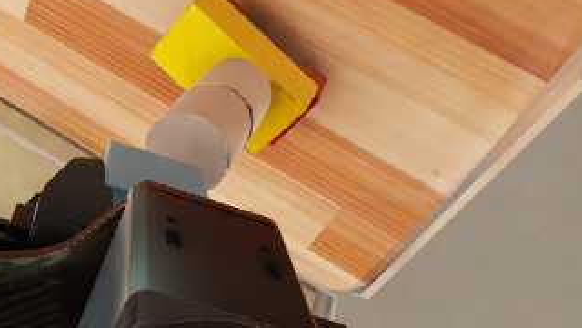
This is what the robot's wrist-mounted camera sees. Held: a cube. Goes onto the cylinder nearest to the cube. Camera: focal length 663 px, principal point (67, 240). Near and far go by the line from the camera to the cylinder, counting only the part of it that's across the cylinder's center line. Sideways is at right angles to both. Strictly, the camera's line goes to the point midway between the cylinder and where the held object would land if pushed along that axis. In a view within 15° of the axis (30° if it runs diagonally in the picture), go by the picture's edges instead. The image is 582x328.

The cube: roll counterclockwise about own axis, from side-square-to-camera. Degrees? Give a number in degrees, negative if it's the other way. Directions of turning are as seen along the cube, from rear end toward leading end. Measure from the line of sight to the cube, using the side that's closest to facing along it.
-19

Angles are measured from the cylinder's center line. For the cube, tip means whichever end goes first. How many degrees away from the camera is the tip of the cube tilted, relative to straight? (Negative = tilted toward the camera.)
11°

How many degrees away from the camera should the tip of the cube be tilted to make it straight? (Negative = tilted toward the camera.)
-11°

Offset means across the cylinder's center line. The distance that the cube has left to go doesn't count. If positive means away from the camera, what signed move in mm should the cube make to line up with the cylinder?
-3.9 mm

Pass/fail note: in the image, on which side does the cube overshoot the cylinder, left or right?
Left

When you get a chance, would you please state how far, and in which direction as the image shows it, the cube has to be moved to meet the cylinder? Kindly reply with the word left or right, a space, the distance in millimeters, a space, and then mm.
right 3.5 mm

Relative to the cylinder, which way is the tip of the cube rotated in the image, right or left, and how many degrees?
Left, 17 degrees

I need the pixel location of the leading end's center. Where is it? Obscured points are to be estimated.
(140, 196)

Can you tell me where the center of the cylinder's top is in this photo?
(185, 155)

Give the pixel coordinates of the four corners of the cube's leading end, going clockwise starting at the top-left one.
(110, 137), (204, 167), (167, 249), (79, 222)

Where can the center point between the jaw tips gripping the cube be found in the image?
(141, 209)

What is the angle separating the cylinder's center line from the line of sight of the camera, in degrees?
30 deg

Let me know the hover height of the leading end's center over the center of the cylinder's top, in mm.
28.6 mm

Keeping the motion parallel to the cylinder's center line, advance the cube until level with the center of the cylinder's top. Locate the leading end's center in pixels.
(170, 157)

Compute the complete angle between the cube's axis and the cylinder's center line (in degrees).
20 deg
